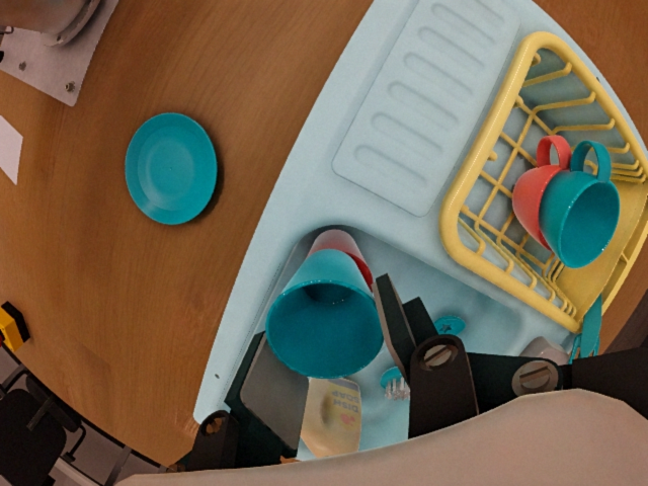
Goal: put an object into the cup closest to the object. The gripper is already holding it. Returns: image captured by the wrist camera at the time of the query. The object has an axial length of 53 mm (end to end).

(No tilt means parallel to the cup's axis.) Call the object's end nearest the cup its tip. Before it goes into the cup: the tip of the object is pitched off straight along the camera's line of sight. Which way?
Away from the lens

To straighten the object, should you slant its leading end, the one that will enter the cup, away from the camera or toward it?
toward

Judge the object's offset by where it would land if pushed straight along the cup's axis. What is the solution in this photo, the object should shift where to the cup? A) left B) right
B

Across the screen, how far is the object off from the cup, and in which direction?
3 mm to the left

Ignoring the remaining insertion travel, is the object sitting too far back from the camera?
No.
